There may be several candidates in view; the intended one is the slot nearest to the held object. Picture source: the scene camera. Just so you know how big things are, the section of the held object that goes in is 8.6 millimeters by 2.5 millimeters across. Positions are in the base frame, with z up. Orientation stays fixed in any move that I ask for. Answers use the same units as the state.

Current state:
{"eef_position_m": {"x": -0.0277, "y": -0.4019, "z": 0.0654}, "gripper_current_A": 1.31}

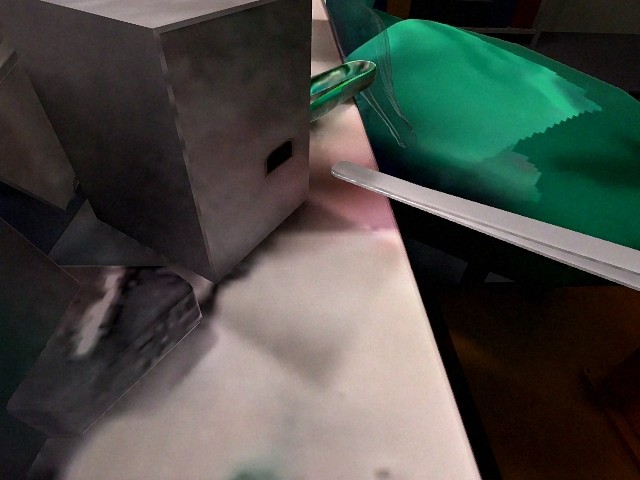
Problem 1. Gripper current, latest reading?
1.31 A
